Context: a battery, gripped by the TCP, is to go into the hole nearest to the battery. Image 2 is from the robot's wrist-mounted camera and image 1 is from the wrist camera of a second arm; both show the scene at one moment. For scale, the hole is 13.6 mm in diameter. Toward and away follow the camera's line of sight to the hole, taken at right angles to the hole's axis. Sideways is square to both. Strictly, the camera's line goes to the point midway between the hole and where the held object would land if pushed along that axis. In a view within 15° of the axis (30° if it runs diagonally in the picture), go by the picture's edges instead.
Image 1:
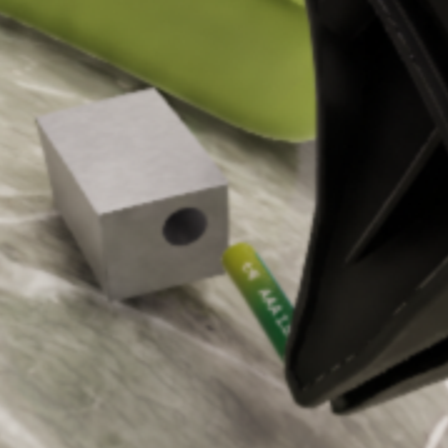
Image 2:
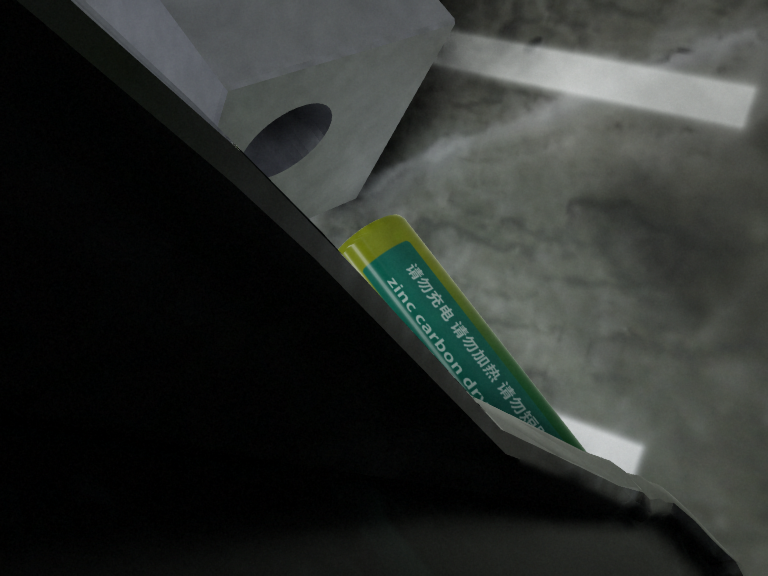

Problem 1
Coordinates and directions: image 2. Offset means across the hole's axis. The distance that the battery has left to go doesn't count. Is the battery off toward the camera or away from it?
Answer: toward
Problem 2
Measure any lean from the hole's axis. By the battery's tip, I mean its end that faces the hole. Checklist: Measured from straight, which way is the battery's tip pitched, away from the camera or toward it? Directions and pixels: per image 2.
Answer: The tip is pitched 1.6° away from the camera.
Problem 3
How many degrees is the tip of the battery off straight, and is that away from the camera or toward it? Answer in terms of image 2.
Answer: 1.6°, away from the camera
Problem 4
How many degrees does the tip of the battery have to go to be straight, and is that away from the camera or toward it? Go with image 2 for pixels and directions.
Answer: 1.6°, toward the camera
